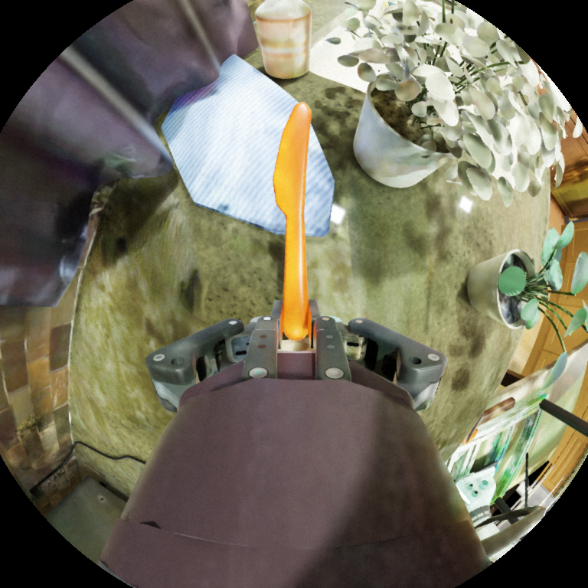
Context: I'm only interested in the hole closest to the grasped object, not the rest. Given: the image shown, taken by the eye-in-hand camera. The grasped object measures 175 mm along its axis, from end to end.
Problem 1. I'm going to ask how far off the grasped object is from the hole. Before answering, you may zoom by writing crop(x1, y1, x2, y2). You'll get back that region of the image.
crop(230, 230, 370, 370)
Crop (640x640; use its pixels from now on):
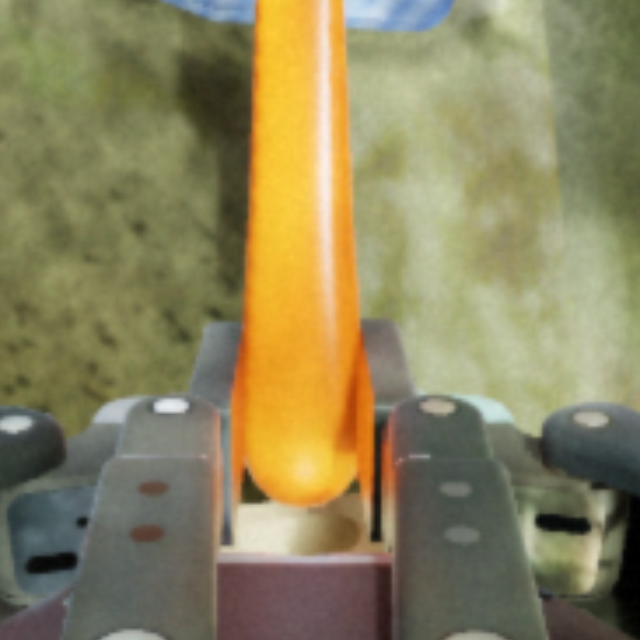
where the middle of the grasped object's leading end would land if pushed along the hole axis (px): [305, 512]
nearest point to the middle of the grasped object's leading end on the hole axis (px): [294, 528]

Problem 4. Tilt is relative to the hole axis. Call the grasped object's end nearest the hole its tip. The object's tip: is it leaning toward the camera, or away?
away

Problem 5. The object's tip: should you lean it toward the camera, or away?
toward
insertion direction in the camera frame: [0.12, 0.92, 0.36]
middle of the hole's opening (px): [296, 537]
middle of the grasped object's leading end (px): [304, 503]
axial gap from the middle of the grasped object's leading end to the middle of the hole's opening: 1.9 mm

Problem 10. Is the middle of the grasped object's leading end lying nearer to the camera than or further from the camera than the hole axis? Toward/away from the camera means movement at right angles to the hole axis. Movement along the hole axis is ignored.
further

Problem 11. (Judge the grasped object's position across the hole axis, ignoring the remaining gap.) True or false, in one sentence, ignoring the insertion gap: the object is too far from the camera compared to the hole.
True, it is too far from the camera.
